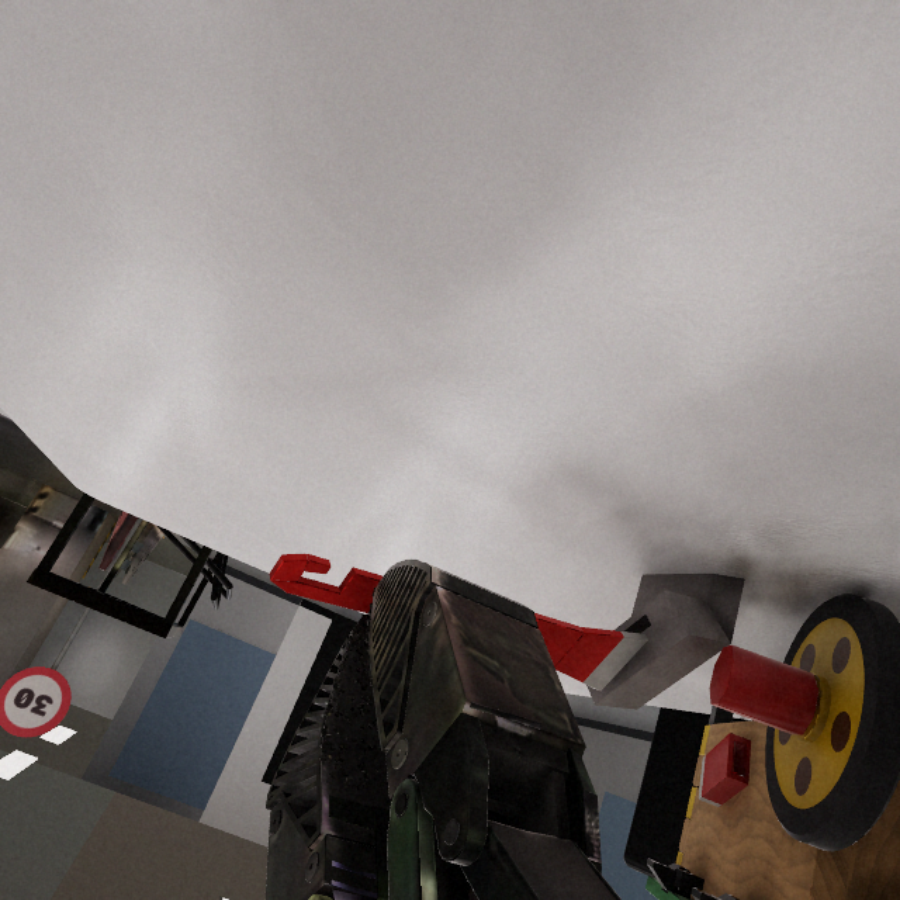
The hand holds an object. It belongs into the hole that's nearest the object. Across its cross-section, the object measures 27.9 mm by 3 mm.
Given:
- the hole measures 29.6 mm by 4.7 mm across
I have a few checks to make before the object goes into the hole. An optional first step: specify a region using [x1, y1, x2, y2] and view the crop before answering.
[530, 520, 730, 720]
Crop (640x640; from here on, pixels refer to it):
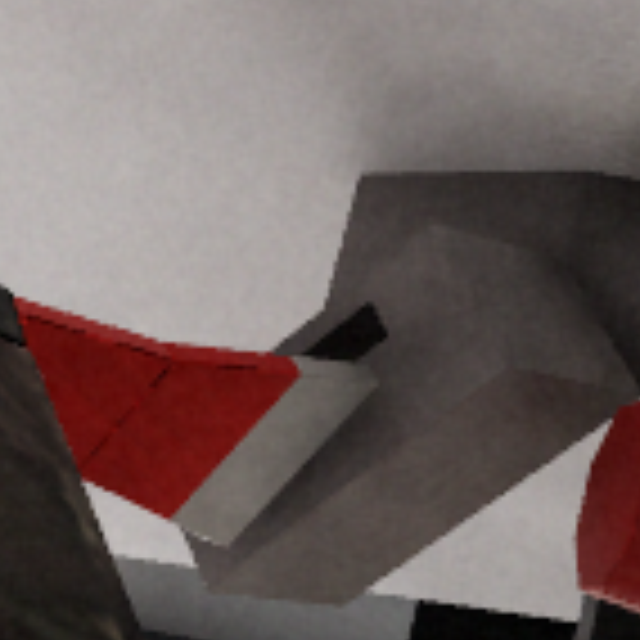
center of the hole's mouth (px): [288, 388]
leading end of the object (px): [295, 457]
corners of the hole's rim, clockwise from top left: [194, 437], [370, 300], [389, 335], [209, 473]
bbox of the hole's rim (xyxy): [194, 300, 389, 473]
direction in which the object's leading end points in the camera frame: [0.77, 0.34, 0.54]
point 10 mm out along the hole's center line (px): [233, 377]

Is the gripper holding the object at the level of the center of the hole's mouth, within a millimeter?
yes
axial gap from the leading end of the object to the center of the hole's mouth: 1 mm
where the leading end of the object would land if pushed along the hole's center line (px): [301, 458]
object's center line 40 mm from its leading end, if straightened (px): [53, 417]

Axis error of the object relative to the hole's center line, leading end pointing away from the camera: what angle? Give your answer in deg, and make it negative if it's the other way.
-1

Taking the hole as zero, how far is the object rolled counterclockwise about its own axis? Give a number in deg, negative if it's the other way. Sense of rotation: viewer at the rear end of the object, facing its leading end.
11

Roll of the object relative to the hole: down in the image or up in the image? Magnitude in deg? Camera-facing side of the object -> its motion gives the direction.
up, 11 deg

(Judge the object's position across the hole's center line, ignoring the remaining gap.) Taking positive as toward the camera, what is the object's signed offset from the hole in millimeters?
+3 mm

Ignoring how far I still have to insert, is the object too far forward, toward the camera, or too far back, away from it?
It's too far forward.

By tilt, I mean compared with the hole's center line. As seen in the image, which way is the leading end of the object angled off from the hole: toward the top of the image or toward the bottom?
bottom

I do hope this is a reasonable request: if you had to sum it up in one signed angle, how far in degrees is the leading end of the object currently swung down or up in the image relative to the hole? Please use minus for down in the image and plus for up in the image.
-4°
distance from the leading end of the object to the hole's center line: 8 mm
